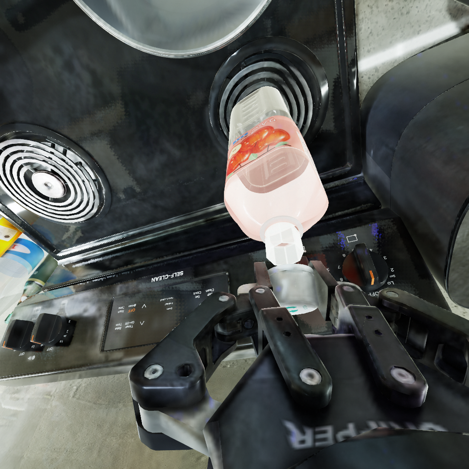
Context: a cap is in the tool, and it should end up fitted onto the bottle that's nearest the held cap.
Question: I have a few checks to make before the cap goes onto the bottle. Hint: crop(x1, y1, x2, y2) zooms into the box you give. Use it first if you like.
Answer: crop(230, 210, 350, 330)
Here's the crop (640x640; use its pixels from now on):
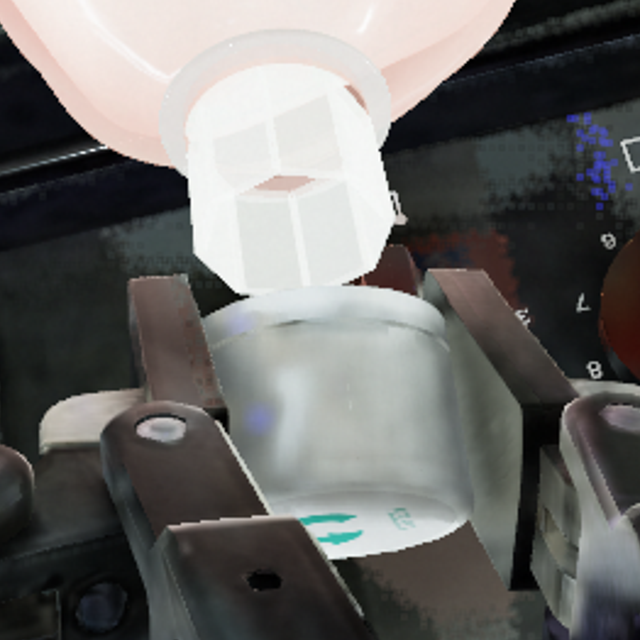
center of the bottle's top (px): [292, 236]
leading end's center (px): [312, 337]
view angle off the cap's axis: 67 degrees
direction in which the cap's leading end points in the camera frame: [-0.02, -0.85, 0.53]
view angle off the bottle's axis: 48 degrees
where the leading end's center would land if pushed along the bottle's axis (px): [295, 234]
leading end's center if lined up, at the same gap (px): [309, 338]

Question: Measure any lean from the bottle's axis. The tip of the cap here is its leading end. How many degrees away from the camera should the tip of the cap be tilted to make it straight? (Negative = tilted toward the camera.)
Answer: 15°

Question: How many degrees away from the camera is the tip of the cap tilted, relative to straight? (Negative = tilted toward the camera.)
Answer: -15°
